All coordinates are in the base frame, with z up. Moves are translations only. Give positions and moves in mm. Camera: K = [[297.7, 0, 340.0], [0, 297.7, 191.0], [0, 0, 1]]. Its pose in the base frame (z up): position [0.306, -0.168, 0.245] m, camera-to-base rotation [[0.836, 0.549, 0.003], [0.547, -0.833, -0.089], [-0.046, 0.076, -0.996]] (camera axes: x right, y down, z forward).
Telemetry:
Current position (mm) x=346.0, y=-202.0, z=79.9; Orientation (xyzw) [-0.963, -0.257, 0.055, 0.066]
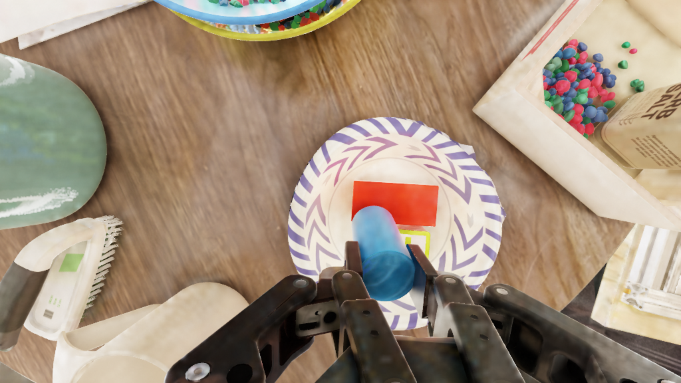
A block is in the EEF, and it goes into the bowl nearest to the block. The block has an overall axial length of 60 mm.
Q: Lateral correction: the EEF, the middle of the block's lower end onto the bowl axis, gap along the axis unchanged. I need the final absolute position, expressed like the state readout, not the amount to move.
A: x=358.6, y=-196.8, z=79.9
